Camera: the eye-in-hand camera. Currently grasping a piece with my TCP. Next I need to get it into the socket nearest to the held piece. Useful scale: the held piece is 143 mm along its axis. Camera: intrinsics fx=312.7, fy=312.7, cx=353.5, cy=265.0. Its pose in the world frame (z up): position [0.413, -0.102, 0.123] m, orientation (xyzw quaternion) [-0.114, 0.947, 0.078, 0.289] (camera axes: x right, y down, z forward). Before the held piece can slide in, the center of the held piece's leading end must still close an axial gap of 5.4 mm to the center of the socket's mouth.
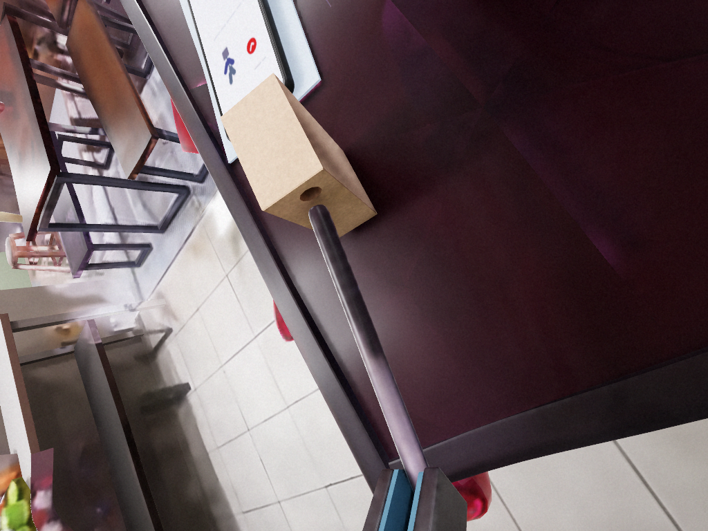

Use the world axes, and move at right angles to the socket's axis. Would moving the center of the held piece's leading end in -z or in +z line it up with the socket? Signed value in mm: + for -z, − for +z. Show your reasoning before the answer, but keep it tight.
Move right ≈ 0.5 mm, along [-0.59, -0.58, -0.56]
Move away from the camera ≈ -3.2 mm, along [0.40, 0.39, -0.83]
z: 0.5 × -0.56 + -3.2 × -0.83 = 2.4 mm
Final answer: -2.4
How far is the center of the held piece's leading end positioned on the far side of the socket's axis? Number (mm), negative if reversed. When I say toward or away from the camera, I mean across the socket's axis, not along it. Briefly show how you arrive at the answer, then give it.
Leading end at [316, 208], socket at [310, 194]
Gap along the axis ≈ 5.4 mm
Pushed straight in, it lands at [311, 197]
Its miss has a component of 3.6 px away from the camera
Scale that way ≈ 1.12 px/mm
Offset = 3.6 / 1.12 = 3.2 mm
Final answer: 3.2
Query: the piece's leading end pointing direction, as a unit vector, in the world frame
[0.61, -0.79, 0.00]
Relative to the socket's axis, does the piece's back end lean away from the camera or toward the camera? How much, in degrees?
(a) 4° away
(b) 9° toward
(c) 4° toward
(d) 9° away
a
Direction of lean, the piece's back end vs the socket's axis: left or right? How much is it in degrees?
left, 5°
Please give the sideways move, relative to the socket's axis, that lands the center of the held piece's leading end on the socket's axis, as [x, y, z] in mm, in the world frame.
[-1.6, -1.5, 2.4]
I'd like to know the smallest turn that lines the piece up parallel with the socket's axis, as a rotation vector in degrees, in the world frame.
[0, 0, 6]
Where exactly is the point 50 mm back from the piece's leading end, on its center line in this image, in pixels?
[359, 320]
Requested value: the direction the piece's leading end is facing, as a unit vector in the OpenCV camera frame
[-0.36, -0.92, 0.16]
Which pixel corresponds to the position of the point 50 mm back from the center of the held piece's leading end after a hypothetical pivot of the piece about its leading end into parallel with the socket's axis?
[370, 315]
